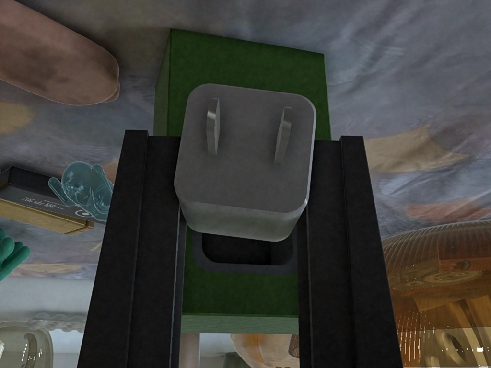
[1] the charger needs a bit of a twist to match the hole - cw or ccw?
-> ccw

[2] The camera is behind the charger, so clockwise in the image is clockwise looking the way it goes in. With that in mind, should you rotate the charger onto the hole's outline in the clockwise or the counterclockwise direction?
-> Rotate it in the counterclockwise direction.

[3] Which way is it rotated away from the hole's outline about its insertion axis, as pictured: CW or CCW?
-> CW

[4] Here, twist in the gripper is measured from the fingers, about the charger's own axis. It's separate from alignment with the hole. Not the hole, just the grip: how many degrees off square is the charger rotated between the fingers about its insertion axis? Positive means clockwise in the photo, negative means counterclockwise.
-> 6°

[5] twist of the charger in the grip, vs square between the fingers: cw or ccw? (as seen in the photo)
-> cw

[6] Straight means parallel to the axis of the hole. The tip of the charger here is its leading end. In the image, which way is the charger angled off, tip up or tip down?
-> Tip up

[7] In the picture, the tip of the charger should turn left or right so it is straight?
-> left

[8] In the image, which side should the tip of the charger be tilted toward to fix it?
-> Left

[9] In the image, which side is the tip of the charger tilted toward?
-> Right

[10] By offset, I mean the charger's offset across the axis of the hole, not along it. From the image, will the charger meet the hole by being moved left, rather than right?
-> No

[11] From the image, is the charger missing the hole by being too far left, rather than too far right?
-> Yes

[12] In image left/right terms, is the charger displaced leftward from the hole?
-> Yes
